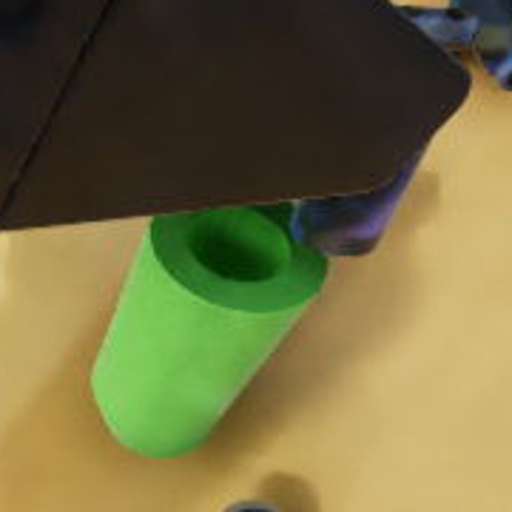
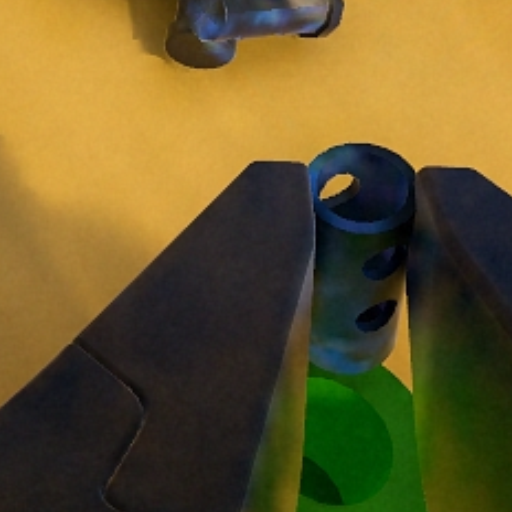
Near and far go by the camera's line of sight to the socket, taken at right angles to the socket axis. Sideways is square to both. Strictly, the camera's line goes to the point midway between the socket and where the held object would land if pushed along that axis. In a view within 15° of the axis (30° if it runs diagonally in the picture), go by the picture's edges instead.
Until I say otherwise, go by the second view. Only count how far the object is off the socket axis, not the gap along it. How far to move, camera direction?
8.0 mm toward the camera.
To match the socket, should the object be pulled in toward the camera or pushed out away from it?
Pulled in
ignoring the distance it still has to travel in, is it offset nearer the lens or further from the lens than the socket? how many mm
further from the lens, 8.0 mm
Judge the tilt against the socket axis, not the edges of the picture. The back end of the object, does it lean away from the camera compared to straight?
No
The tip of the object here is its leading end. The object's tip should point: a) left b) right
a
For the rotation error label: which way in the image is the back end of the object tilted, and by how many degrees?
Left, 13°
